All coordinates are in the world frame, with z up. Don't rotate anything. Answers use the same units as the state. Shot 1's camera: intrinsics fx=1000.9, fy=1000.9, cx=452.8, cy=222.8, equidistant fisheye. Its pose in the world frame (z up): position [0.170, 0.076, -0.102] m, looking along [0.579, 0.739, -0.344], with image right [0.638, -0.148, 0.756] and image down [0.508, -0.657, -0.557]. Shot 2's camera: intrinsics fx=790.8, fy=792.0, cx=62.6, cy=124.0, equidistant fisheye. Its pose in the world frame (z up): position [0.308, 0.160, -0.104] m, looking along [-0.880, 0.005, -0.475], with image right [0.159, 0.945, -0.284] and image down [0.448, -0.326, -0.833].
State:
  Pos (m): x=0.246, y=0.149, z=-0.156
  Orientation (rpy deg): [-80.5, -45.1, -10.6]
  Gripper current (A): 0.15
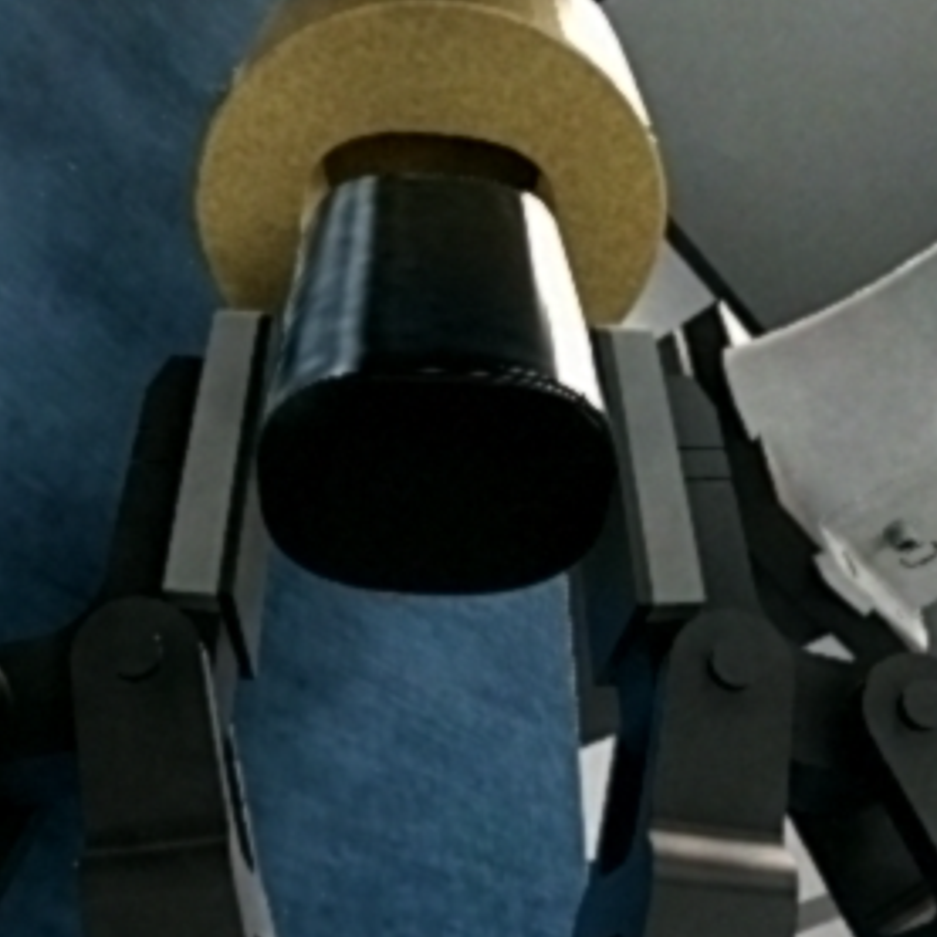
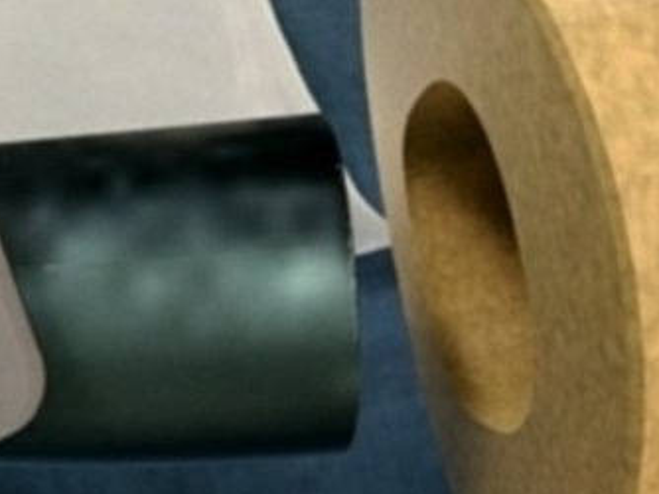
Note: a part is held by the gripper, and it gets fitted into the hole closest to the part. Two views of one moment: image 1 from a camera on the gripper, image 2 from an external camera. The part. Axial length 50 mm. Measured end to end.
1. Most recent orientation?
[-80.5, -45.1, -10.6]
